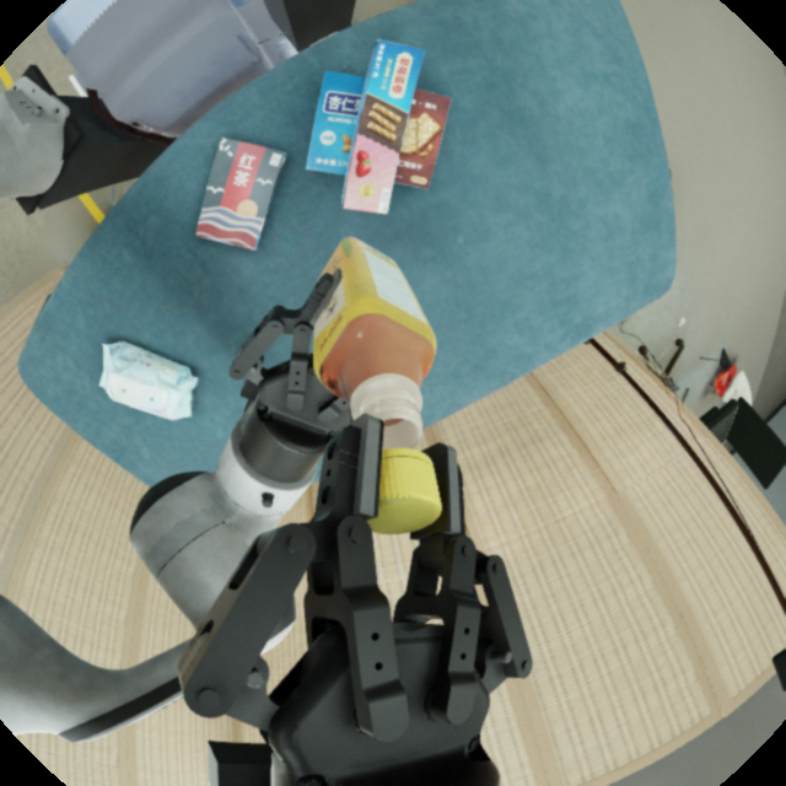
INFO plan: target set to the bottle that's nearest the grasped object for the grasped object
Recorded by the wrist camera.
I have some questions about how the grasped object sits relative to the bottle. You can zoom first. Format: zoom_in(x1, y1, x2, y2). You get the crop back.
zoom_in(280, 400, 460, 580)
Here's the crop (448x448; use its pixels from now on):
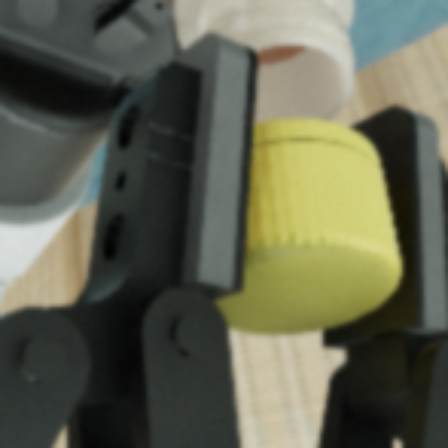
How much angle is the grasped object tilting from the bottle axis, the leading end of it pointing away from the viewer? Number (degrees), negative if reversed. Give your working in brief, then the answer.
If it were straight, the grasped object would be seen about 53° from end-on
It's seen about 57° from end-on
Its back end leans 57 - 53 = 4° away from the viewer, so its leading end points toward the viewer
Final answer: -4
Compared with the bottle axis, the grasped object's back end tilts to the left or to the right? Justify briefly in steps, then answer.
Leading end at x=282, y=175
20 mm back along its center line: x=298, y=289
If it were straight, that would be at x=305, y=282
The difference has a component of 8.9 px to the left
At about 6.96 px/mm, that's 8.9 / 6.96 = 1.3 mm
Its back end leans asin(1.3 / 20) = 4° that way, so its leading end points to the right
Final answer: left
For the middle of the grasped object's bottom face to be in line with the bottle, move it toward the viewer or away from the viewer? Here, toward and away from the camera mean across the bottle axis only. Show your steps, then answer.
Leading end at x=282, y=175, bottle at x=282, y=91
Gap along the axis ≈ 16.4 mm
Pushed straight on, it lands at x=266, y=100
Its miss has a component of 4.6 px away from the viewer
Scale that way ≈ 4.01 px/mm
Offset = 4.6 / 4.01 = 1.1 mm
Final answer: toward
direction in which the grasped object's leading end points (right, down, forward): [-0.11, -0.69, 0.72]
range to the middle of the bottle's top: 14.8 cm
